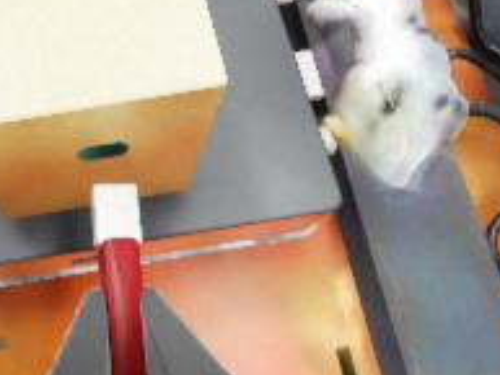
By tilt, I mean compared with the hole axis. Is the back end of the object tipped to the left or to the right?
left

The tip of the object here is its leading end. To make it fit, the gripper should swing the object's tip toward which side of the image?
Left
